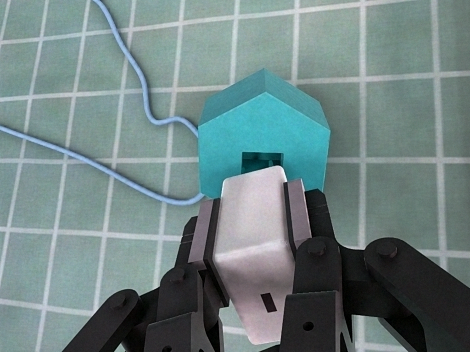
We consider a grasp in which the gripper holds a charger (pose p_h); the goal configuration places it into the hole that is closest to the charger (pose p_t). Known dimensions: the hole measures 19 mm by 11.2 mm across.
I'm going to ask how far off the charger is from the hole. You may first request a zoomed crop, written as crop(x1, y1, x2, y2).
crop(200, 140, 310, 250)
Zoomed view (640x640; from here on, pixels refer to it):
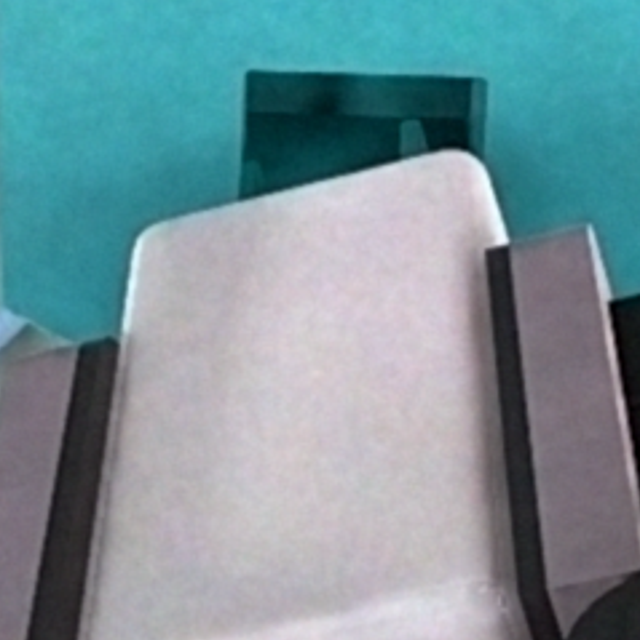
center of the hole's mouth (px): (362, 138)
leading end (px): (339, 173)
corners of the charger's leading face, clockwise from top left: (238, 161), (418, 115), (441, 185), (264, 229)
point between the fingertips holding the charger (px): (337, 463)
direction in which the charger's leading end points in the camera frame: [0.05, -0.52, 0.86]
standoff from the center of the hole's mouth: 5.1 mm
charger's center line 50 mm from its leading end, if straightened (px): (345, 561)
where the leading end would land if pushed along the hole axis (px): (339, 143)
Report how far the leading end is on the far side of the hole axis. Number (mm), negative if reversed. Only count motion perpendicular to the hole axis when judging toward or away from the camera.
0.4
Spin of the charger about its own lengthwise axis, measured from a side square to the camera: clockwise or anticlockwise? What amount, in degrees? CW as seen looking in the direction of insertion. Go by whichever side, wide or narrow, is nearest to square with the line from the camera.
anticlockwise, 17 degrees
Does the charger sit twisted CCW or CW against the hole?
It sits twisted 19° CCW.
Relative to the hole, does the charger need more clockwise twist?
Yes.
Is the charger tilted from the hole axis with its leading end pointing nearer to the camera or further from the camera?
nearer
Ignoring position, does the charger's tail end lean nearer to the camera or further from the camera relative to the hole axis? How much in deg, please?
further, 3 degrees
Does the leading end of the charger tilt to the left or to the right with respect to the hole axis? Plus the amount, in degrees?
right, 1 degree
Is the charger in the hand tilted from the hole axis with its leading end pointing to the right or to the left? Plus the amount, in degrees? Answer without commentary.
right, 1 degree
